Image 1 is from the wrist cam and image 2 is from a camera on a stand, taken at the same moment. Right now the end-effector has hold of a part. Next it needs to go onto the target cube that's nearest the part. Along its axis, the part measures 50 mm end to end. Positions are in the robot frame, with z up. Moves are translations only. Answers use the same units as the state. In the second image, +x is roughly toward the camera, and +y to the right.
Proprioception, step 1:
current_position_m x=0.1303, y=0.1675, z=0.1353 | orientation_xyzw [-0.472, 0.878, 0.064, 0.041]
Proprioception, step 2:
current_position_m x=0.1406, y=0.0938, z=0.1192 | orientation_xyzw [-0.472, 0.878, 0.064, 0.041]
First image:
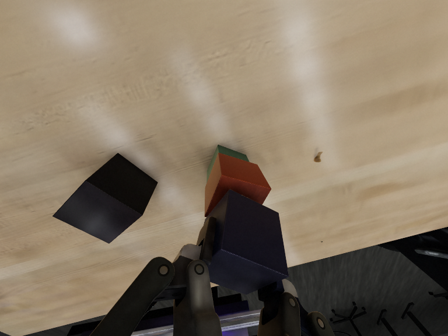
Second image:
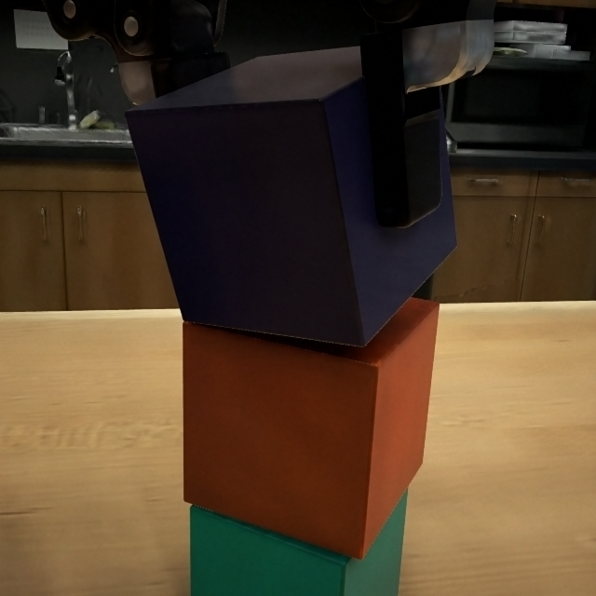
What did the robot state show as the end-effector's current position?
x=0.1406, y=0.0938, z=0.1192

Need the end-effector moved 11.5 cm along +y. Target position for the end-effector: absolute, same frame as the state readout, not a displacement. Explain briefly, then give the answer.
Now at x=0.1406, y=0.0938, z=0.1192
Move by x=0.0000, y=0.1150, z=0.0000
x: 0.1406 + 0.0000 = 0.1406
y: 0.0938 + 0.1150 = 0.2088
z: 0.1192 + 0.0000 = 0.1192
So: x=0.1406, y=0.2088, z=0.1192

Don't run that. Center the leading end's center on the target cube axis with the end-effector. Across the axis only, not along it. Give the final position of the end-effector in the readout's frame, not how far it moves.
x=0.1337, y=0.0935, z=0.1192
